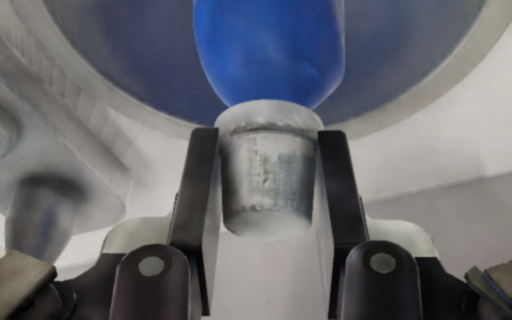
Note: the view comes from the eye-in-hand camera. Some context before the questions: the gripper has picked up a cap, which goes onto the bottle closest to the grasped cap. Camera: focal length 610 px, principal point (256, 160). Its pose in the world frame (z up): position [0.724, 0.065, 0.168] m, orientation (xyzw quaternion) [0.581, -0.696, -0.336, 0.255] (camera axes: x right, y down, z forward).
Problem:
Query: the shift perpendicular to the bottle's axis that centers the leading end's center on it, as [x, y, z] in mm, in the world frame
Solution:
[-2.6, 1.3, 0.0]

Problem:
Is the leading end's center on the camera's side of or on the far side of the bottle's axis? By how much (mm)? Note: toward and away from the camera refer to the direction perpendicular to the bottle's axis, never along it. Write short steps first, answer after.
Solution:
Leading end at (268, 128), bottle at (267, 86)
Gap along the axis ≈ 17.3 mm
Pushed straight on, it lands at (270, 78)
Its miss has a component of 8.2 px towards the camera
Scale that way ≈ 2.93 px/mm
Offset = 8.2 / 2.93 = 2.8 mm
=> 2.8 mm to the camera's side

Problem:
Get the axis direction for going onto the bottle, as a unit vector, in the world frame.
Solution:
[0.00, 0.00, -1.00]

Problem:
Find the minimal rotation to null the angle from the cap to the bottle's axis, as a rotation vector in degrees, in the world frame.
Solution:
[2, 12, 0]

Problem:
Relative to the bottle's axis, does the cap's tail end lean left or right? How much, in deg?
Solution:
1° right

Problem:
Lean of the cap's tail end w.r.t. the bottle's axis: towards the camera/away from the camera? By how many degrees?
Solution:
12° away

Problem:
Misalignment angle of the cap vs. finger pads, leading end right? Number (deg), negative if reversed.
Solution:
1

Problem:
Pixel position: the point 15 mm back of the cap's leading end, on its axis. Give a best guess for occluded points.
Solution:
(267, 187)

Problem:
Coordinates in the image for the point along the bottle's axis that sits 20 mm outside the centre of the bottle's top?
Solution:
(265, 145)

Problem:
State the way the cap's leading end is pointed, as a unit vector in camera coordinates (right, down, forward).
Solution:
[0.02, -0.88, 0.47]

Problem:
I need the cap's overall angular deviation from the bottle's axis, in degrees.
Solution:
12
